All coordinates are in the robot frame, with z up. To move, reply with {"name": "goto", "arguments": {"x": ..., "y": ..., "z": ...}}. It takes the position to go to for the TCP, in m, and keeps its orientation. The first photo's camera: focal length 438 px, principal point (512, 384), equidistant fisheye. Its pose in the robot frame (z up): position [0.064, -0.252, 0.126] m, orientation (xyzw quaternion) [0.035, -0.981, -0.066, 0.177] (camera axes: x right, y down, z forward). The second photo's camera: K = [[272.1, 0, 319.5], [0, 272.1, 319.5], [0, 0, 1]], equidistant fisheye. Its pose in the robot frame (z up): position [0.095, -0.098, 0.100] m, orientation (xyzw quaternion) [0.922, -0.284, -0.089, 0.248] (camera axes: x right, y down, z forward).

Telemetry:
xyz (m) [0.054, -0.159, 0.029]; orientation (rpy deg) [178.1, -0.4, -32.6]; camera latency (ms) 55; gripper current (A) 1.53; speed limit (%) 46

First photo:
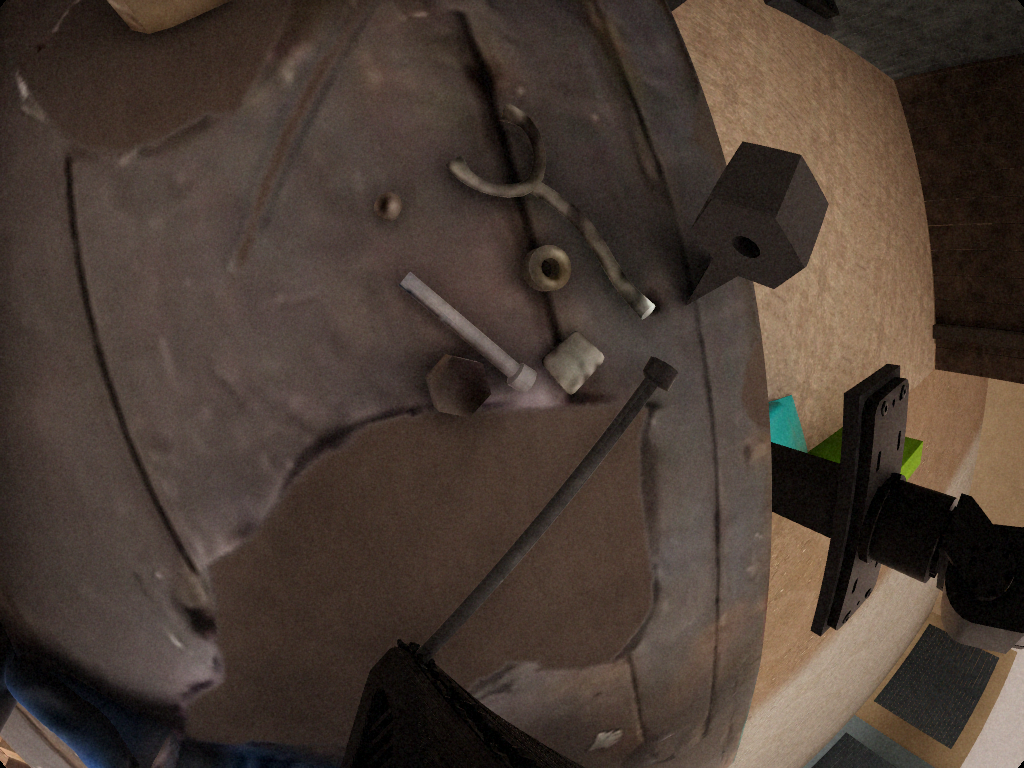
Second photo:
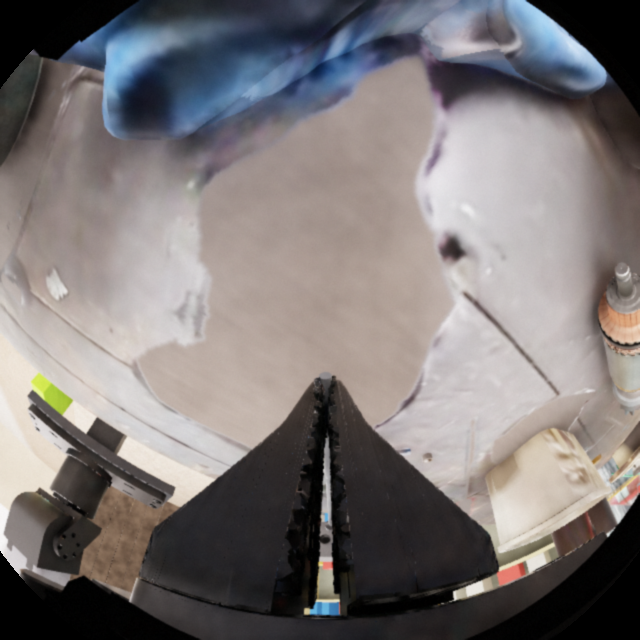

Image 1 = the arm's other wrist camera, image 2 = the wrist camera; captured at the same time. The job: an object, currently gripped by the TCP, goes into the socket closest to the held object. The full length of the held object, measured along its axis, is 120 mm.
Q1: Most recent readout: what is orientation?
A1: [178.1, -0.4, -32.6]
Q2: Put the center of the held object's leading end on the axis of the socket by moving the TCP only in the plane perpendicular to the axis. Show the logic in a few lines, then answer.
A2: Now at [0.054, -0.159, 0.029]
Move by [-0.005, 0.003, -0.002]
x: 0.054 - 0.005 = 0.049
y: -0.159 + 0.003 = -0.156
z: 0.029 - 0.002 = 0.027
Final answer: {"name": "goto", "arguments": {"x": 0.049, "y": -0.156, "z": 0.027}}
